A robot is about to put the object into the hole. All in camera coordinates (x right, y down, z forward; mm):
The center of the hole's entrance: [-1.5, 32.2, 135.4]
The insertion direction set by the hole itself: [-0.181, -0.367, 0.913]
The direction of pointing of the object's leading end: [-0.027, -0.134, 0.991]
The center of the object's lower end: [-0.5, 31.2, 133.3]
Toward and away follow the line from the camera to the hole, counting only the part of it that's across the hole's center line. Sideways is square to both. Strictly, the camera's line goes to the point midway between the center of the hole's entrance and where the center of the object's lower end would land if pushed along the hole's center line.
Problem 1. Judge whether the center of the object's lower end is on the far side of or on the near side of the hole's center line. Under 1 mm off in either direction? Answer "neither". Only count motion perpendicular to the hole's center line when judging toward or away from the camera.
Near side

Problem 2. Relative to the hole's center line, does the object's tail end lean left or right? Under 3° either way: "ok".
Left

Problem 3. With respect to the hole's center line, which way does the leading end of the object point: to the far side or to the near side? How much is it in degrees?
Far side, 16°

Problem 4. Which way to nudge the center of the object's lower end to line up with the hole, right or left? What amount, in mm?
Left, 1.0 mm
